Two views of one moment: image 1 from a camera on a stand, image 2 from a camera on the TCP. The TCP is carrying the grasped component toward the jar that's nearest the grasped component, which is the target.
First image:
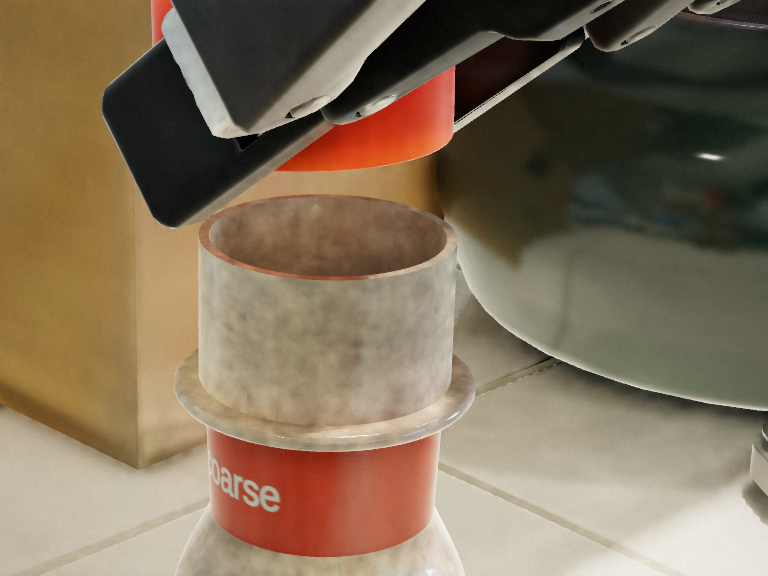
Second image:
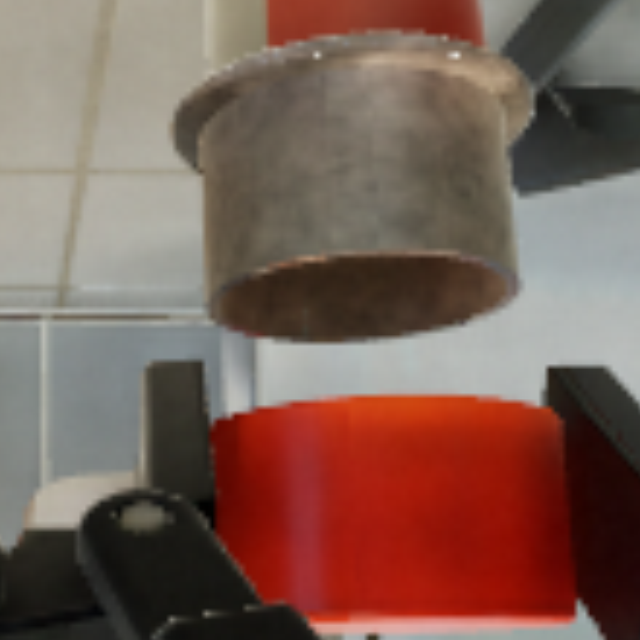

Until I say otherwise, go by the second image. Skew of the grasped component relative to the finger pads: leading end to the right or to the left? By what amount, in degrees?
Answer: Left, 1.2°
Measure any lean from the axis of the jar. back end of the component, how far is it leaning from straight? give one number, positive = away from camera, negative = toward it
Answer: +1.9°
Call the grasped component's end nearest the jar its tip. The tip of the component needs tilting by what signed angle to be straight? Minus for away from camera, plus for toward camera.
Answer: -1.9°
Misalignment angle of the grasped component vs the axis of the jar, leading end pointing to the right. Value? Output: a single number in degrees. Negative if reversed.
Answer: 1.0
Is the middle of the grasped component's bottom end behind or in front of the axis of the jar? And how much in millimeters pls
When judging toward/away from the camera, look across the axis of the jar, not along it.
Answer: Behind, 3.8 mm
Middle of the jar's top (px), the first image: [328, 234]
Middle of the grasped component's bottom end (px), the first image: [304, 132]
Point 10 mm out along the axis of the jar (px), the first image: [329, 168]
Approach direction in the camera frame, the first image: [-0.03, 0.93, 0.36]
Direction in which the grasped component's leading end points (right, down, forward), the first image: [-0.01, 0.94, 0.33]
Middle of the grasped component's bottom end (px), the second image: [376, 428]
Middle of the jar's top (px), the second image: [360, 301]
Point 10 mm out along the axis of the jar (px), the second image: [366, 381]
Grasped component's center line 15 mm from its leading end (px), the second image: [382, 553]
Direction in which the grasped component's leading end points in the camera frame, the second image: [-0.01, -0.97, 0.24]
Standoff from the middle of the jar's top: 15.0 mm
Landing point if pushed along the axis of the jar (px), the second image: [367, 310]
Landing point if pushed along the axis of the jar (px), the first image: [303, 231]
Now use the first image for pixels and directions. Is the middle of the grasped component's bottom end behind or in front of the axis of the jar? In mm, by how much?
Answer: Behind, 1.1 mm
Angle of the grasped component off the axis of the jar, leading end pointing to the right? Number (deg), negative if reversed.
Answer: 1.2
